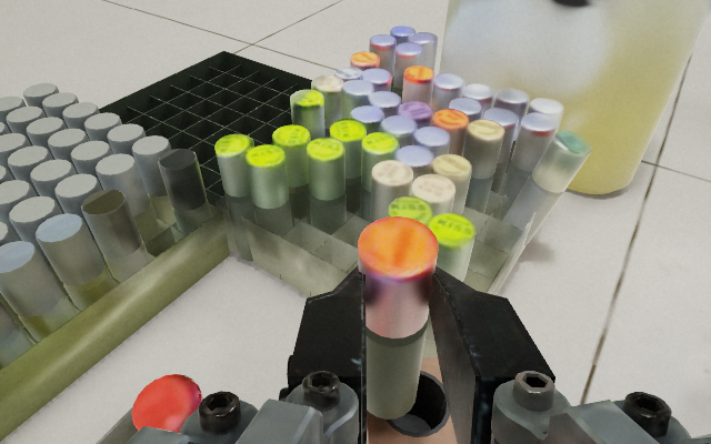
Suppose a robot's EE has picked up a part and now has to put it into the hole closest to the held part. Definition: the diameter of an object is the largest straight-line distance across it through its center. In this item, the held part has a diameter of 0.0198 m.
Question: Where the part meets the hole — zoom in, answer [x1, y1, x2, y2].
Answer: [230, 164, 510, 444]
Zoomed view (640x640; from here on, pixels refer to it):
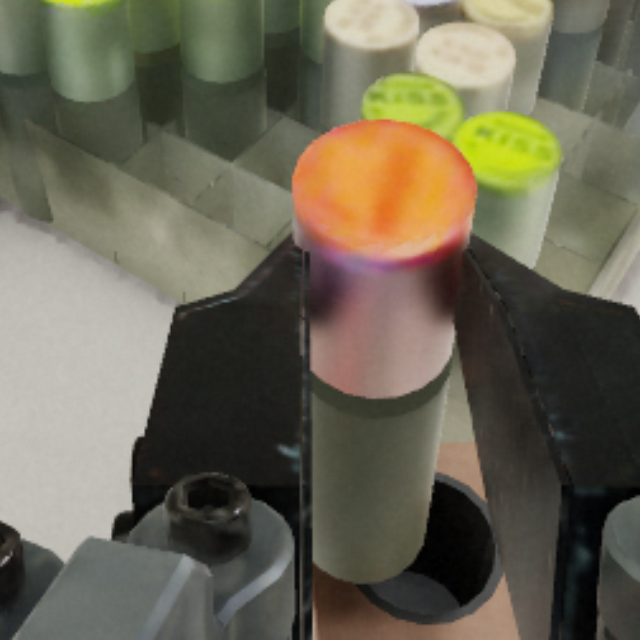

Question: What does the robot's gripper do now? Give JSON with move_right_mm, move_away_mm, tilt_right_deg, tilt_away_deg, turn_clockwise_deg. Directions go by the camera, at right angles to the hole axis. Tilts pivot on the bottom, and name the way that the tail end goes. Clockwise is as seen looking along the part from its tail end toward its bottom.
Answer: {"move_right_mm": 10.0, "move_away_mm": 4.3, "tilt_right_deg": 1, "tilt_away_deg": 2, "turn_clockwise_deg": 0}

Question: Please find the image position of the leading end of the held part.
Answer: [360, 525]

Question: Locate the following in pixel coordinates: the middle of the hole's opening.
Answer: [422, 542]

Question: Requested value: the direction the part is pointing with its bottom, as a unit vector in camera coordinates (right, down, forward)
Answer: [0.01, 0.72, 0.69]

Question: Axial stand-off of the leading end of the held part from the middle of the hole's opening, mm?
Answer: 9.2 mm

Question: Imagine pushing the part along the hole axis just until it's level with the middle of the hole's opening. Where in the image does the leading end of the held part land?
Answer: [357, 555]
